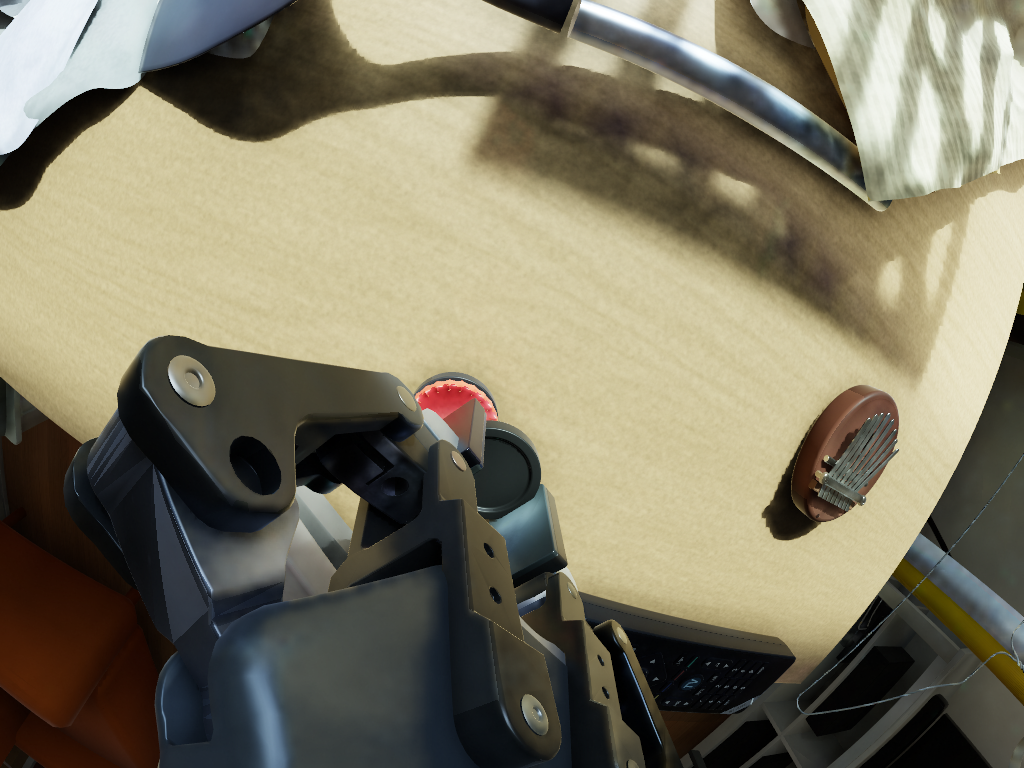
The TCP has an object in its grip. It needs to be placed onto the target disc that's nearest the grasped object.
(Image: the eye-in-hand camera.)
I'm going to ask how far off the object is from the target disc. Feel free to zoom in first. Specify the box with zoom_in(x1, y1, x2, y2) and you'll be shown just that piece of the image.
zoom_in(360, 300, 670, 610)
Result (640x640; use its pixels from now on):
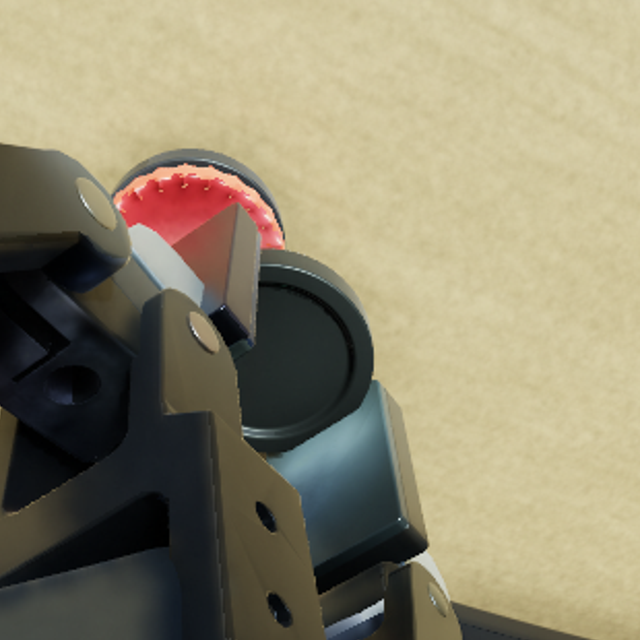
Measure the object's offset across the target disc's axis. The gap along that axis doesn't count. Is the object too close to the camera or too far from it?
Too far
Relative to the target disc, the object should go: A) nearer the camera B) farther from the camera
A
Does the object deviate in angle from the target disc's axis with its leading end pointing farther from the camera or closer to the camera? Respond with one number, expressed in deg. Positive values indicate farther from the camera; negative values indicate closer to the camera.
-1
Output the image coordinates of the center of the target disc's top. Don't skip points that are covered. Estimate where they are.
[187, 270]
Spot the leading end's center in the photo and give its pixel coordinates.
[267, 344]
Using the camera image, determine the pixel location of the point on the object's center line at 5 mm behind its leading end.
[266, 359]
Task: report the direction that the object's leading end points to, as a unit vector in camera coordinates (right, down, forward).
[-0.02, -0.28, 0.96]
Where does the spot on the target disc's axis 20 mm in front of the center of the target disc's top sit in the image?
[181, 322]
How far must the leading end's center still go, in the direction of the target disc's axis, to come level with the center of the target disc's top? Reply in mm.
10.3 mm
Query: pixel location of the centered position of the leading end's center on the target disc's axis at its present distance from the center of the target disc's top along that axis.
[184, 295]
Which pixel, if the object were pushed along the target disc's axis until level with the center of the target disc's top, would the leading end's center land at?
[264, 316]
